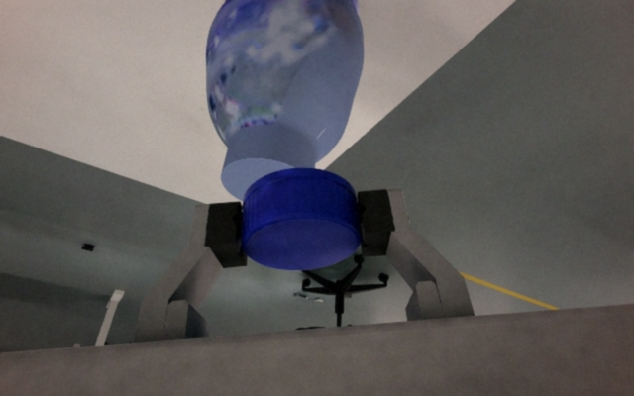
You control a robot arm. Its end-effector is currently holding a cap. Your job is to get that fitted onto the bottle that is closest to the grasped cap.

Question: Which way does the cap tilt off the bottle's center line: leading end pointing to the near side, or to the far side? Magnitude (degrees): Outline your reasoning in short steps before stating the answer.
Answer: Leading end at (300, 202)
10 mm back along its center line: (301, 226)
If it were straight, that would be at (297, 227)
The difference has a component of 0.7 px to the near side
At about 1.37 px/mm, that's 0.7 / 1.37 = 0.5 mm
Its back end leans asin(0.5 / 10) = 3° that way, so its leading end points to the far side
=> 3 degrees to the far side
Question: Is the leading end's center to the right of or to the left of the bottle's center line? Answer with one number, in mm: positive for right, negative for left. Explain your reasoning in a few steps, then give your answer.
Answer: Leading end at (300, 202), bottle at (267, 186)
Gap along the axis ≈ 8.9 mm
Pushed straight on, it lands at (302, 182)
Its miss has a component of 34.3 px right
Scale that way ≈ 2.67 px/mm
Offset = 34.3 / 2.67 = 12.8 mm
=> 12.8
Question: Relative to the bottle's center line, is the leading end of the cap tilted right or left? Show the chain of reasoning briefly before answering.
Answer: Leading end at (300, 202)
10 mm back along its center line: (301, 226)
If it were straight, that would be at (297, 227)
The difference has a component of 3.5 px right
At about 2.9 px/mm, that's 3.5 / 2.9 = 1.2 mm
Its back end leans asin(1.2 / 10) = 7° that way, so its leading end points left
=> Left
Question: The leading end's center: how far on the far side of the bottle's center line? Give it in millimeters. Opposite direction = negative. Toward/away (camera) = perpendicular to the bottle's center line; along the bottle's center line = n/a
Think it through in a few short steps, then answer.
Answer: Leading end at (300, 202), bottle at (267, 186)
Gap along the axis ≈ 8.9 mm
Pushed straight on, it lands at (302, 182)
Its miss has a component of 7.9 px to the near side
Scale that way ≈ 1.49 px/mm
Offset = 7.9 / 1.49 = 5.3 mm
=> -5.3
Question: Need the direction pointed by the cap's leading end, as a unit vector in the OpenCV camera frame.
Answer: [-0.07, -0.82, 0.57]
